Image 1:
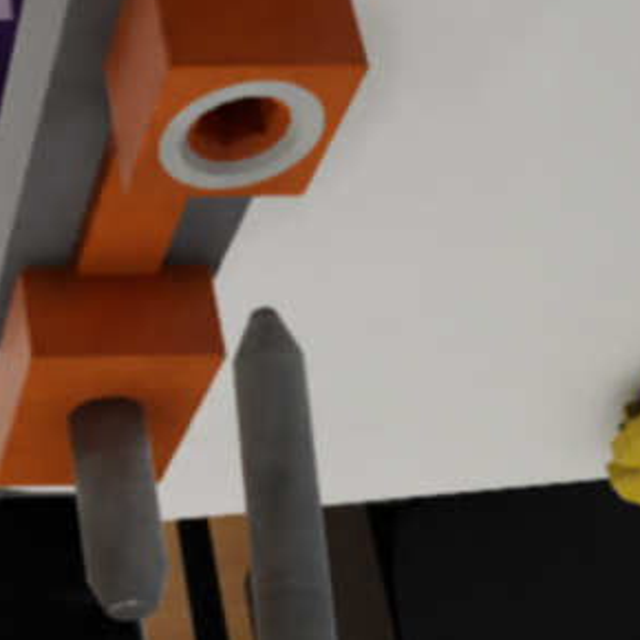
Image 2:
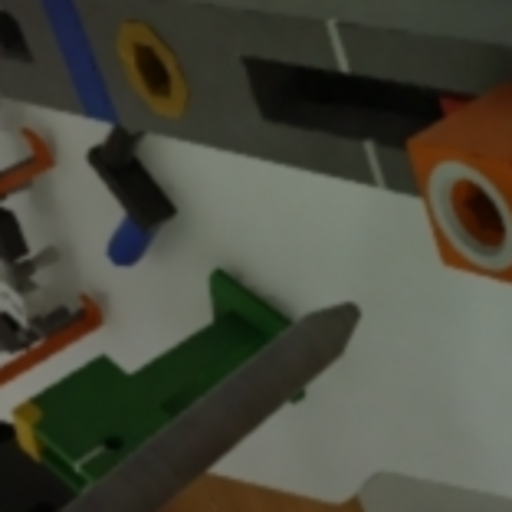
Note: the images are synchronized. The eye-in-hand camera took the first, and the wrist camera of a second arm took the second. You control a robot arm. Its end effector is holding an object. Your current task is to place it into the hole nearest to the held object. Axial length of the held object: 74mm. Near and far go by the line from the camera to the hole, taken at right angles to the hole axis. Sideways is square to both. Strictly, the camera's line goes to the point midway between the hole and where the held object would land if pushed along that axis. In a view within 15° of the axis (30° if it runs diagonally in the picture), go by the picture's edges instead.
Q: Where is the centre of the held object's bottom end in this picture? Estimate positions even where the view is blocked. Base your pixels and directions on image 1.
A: (263, 310)
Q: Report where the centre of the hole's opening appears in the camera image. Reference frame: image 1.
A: (240, 137)
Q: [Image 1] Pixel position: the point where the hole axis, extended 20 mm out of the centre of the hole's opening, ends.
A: (277, 316)
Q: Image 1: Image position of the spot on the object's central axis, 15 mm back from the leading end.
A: (278, 465)
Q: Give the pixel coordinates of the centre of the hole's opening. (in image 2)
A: (472, 216)
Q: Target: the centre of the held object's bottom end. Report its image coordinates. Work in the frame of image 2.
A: (355, 308)
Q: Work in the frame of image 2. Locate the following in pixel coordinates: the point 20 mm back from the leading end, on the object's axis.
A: (212, 427)
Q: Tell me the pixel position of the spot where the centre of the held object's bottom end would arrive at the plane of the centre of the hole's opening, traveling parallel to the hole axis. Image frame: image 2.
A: (478, 224)
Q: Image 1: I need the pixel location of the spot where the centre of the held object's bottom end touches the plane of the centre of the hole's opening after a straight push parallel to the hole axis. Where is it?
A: (229, 142)
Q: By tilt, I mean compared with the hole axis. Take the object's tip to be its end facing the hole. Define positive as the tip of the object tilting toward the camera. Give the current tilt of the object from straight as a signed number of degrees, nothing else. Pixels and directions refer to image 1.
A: 2
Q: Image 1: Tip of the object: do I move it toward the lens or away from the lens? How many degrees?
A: Away from the lens, 2°
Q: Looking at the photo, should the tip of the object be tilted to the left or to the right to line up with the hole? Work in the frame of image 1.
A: To the left.
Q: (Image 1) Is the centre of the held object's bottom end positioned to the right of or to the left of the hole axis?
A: Left
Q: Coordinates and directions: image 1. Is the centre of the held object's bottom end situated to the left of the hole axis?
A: Yes
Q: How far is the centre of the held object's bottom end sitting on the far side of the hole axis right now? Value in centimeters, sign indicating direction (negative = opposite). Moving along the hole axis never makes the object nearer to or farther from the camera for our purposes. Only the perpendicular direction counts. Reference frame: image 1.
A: 0.02
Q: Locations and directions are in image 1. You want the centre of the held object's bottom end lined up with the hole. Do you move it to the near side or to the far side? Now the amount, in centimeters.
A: 0.02 cm to the near side
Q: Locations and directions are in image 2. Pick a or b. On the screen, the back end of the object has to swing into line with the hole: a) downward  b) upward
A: b
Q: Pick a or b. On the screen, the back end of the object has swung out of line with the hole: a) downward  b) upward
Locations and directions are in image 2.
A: a
